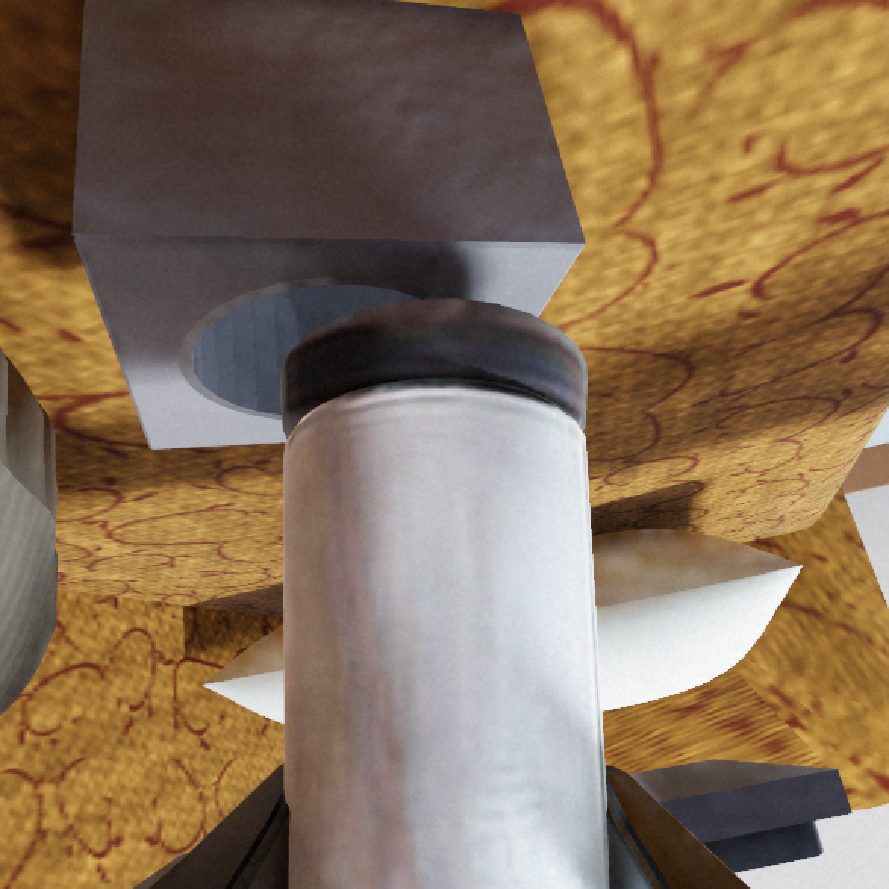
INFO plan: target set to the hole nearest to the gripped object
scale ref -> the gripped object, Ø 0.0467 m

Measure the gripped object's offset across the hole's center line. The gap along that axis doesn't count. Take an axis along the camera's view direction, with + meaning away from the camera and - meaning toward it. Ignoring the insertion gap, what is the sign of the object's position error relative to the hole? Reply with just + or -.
-
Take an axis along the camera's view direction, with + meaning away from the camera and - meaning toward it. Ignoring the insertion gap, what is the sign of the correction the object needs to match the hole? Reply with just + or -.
+
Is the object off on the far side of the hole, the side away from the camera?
No
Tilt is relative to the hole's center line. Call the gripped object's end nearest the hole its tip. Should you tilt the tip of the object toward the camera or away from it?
toward
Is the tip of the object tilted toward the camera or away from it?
away
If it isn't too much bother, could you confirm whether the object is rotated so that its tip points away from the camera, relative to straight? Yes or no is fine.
Yes
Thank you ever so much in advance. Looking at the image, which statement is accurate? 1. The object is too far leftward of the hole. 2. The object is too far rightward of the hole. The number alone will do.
2
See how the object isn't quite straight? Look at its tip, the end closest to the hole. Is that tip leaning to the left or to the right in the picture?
Right
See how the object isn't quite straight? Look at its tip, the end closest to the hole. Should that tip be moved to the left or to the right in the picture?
Left
